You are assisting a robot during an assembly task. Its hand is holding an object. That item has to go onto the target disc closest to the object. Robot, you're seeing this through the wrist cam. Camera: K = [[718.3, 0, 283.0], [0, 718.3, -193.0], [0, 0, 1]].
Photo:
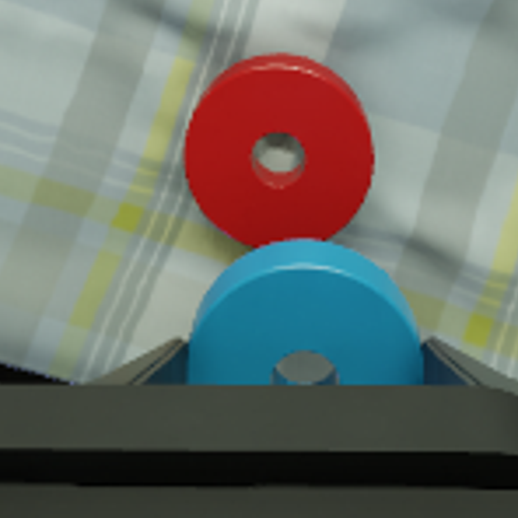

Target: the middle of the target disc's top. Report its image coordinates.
(278, 159)

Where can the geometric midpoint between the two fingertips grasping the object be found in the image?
(300, 360)

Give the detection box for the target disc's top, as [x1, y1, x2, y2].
[182, 65, 374, 253]

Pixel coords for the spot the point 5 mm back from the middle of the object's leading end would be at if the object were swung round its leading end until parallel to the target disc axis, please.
(304, 372)

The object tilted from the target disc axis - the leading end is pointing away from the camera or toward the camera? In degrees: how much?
away, 1°

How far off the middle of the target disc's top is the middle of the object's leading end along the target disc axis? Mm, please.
29.4 mm

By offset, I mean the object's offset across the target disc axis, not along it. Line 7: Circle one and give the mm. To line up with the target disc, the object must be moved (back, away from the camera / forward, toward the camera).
Forward, toward the camera, 21.8 mm

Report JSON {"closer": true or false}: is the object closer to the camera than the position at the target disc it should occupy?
{"closer": false}

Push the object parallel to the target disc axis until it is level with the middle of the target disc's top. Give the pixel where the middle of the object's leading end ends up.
(305, 252)

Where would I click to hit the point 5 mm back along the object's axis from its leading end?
(304, 372)

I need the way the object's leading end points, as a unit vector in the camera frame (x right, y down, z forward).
[0.02, -0.03, 1.00]

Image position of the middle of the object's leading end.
(304, 351)
